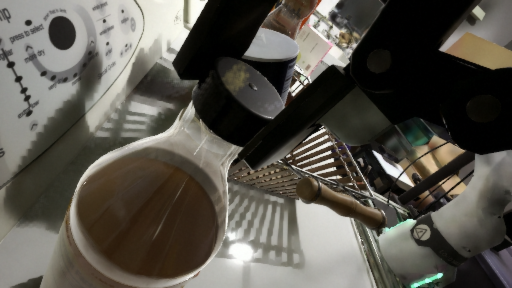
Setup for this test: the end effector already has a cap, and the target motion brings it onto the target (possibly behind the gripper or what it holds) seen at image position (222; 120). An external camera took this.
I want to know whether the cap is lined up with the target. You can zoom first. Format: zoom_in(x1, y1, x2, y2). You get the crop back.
zoom_in(150, 70, 260, 180)
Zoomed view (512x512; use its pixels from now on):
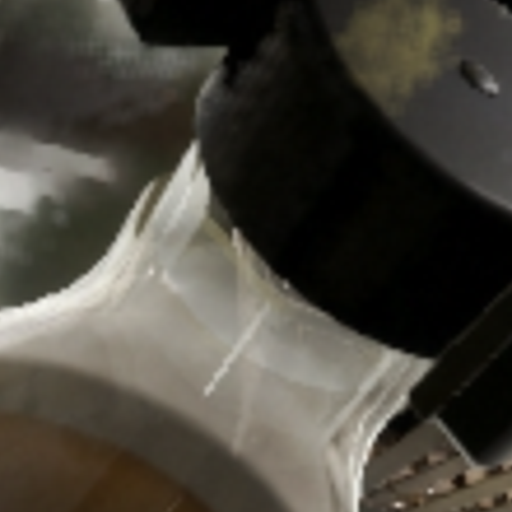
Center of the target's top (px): (335, 234)
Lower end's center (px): (376, 205)
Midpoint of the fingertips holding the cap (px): (357, 214)
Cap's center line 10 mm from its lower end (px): (453, 114)
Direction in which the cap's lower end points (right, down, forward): [-0.60, 0.58, 0.55]
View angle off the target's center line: 58.8°
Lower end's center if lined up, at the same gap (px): (356, 204)
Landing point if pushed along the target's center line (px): (355, 234)

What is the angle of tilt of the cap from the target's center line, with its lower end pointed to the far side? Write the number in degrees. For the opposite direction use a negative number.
3.3

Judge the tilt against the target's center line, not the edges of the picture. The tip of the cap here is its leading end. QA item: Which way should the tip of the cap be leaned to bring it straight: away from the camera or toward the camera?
The tip should be leaned 3.3° toward the camera.

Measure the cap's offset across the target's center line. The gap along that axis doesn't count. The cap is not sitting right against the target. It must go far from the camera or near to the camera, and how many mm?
Near to the camera, by 2 mm.

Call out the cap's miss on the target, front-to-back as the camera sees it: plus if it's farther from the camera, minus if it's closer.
+2 mm

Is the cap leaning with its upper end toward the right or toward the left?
Its upper end is leaning toward the right.

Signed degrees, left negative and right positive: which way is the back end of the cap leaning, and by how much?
+3.6°
